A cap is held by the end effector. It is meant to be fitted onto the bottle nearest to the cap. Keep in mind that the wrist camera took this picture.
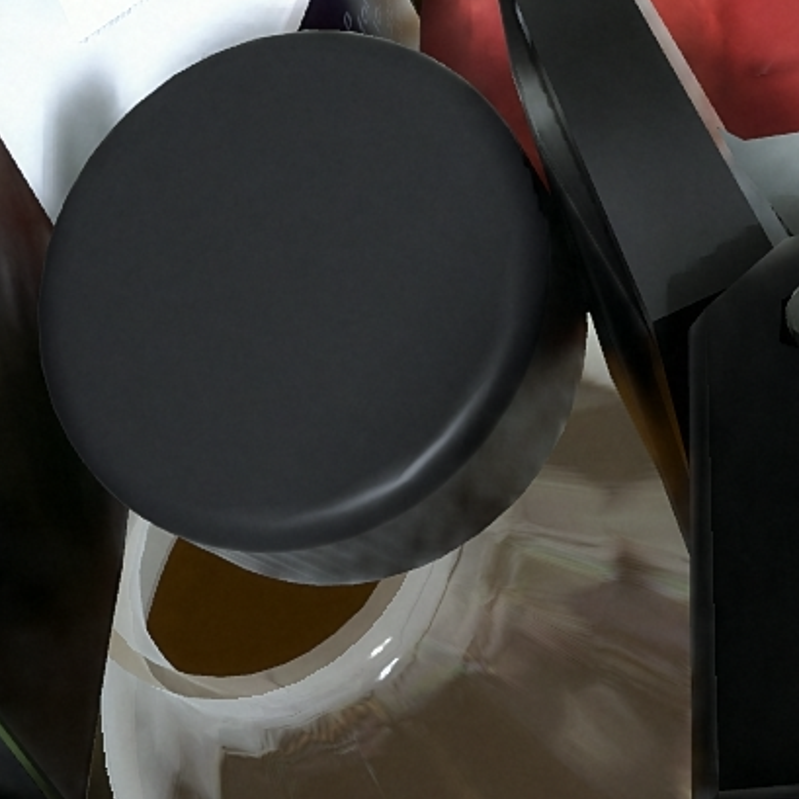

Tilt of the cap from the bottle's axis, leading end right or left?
left
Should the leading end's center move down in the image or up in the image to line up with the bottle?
down
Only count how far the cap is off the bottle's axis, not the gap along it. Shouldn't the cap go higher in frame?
No
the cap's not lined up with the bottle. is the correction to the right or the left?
to the left
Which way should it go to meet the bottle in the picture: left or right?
Left
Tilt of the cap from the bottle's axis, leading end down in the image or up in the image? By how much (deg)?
up, 7 degrees
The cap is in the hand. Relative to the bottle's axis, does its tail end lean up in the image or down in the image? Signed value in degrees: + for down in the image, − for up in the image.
7
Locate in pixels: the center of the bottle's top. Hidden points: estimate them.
(237, 495)
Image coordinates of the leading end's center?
(345, 339)
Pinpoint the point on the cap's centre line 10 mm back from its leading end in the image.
(297, 289)
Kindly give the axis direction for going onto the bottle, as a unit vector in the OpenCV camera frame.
[0.34, 0.38, 0.86]
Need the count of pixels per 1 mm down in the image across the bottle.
14.6
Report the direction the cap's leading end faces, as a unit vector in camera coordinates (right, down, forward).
[0.30, 0.27, 0.92]
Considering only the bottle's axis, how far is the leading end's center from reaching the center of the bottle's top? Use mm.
8 mm
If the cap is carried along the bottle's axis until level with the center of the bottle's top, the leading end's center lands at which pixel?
(382, 385)
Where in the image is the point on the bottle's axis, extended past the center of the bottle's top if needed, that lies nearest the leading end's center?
(191, 456)
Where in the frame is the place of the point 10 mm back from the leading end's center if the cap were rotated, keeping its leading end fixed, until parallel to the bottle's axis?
(289, 270)
